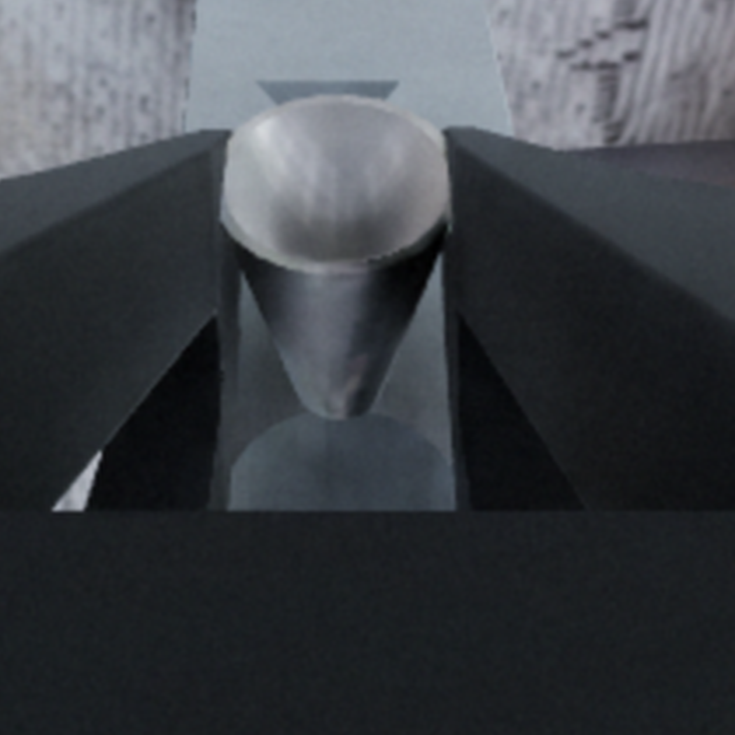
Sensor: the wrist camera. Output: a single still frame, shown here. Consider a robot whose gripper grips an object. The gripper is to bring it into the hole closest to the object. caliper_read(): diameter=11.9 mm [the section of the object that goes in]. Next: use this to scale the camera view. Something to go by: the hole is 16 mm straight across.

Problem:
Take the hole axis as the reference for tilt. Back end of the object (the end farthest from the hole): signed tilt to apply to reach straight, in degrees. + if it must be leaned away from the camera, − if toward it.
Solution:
4°
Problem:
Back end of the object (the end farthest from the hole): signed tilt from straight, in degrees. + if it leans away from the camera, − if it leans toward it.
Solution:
-4°
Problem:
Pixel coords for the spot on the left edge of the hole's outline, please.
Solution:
(222, 500)
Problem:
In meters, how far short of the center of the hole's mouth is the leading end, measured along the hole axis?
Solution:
0.0046 m
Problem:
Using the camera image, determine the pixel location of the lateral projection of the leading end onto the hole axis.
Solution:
(345, 453)
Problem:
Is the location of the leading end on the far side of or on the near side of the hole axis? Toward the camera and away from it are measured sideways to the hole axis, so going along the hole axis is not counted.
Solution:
far side
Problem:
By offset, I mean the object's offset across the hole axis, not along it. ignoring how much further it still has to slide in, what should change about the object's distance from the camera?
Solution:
make it closer
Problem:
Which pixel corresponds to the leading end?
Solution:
(338, 387)
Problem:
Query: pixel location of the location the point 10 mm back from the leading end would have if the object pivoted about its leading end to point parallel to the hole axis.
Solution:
(341, 271)
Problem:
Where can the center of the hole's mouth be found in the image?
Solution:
(344, 505)
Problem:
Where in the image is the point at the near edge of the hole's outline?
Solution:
(341, 618)
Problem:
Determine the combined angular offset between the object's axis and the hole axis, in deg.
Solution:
4
